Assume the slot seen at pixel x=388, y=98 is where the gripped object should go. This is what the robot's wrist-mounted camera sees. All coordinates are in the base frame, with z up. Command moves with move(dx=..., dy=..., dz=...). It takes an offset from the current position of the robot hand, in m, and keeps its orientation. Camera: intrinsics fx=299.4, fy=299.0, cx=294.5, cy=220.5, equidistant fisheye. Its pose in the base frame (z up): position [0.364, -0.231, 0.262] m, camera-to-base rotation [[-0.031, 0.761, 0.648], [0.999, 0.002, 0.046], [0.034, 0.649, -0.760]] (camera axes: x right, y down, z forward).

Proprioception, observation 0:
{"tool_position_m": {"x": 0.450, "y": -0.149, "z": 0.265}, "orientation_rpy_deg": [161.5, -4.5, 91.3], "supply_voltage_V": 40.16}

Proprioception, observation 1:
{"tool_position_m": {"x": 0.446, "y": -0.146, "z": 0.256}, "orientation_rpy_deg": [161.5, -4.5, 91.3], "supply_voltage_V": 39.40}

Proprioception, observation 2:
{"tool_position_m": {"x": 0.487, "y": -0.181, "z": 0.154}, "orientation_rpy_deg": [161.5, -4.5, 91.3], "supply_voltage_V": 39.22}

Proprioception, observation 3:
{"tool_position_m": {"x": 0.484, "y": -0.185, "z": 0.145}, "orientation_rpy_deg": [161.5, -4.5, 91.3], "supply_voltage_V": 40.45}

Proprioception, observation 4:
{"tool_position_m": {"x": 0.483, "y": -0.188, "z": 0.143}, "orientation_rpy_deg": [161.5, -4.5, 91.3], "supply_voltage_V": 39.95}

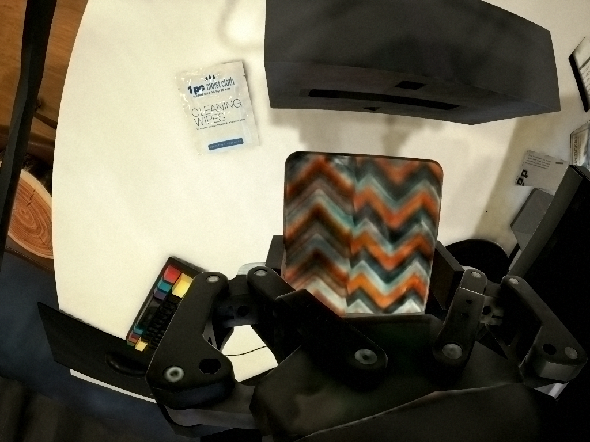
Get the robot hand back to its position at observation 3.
move(dx=0.001, dy=0.003, dz=0.002)
